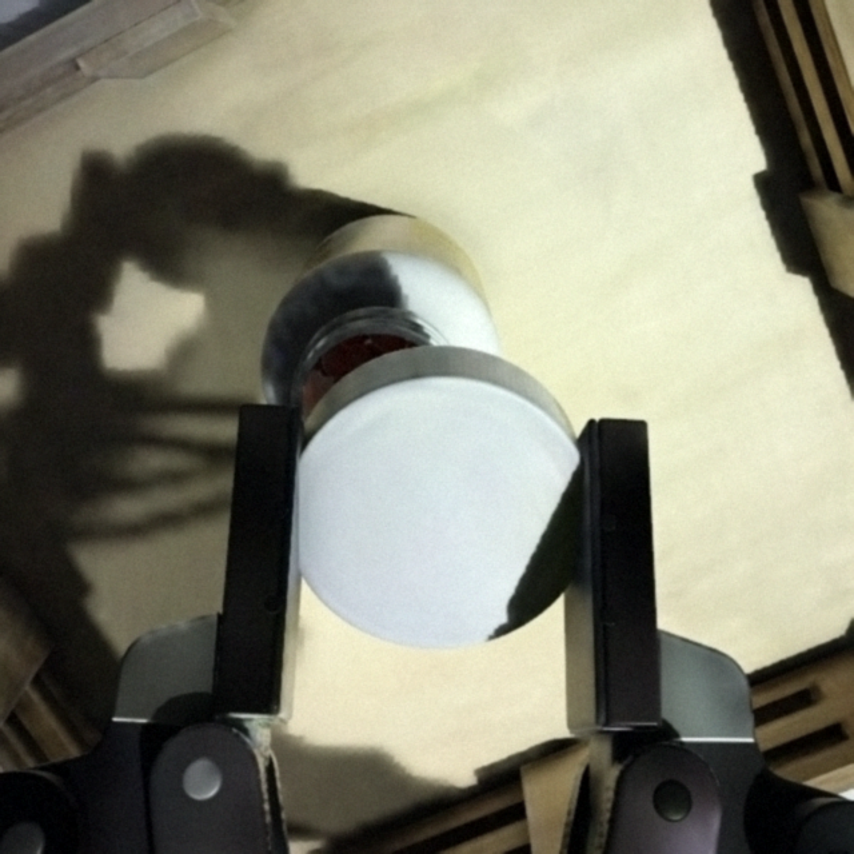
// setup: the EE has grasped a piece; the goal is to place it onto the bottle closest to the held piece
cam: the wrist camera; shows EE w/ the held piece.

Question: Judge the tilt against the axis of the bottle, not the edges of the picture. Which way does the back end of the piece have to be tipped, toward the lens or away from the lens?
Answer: Toward the lens
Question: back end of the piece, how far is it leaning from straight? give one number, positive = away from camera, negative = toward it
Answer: +4.6°
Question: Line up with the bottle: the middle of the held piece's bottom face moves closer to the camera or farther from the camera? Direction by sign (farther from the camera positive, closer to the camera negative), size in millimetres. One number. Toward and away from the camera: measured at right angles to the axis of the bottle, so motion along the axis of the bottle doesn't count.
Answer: 11.7
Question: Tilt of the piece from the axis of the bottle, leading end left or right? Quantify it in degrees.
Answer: 0.9 degrees left
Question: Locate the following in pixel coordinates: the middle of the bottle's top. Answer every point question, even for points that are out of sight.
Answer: x=377, y=406
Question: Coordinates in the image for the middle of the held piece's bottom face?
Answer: x=437, y=481
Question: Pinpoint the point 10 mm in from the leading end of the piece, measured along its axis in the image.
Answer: x=439, y=516
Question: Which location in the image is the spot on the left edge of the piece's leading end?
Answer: x=292, y=474
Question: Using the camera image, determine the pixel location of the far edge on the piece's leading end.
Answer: x=428, y=603
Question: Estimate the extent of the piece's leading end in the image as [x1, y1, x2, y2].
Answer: [293, 345, 582, 603]
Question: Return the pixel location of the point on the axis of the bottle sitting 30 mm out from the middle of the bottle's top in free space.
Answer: x=369, y=458
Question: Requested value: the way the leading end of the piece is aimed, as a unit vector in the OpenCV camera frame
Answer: [-0.02, -0.40, 0.92]
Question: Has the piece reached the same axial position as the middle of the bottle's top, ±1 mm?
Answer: no
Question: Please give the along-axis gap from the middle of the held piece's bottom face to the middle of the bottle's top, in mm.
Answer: 68.2
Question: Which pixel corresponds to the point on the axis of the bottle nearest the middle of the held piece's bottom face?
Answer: x=356, y=554
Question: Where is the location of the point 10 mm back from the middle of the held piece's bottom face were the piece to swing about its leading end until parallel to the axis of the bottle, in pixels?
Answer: x=438, y=511
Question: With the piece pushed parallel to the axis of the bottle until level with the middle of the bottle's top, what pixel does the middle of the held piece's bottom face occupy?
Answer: x=432, y=354
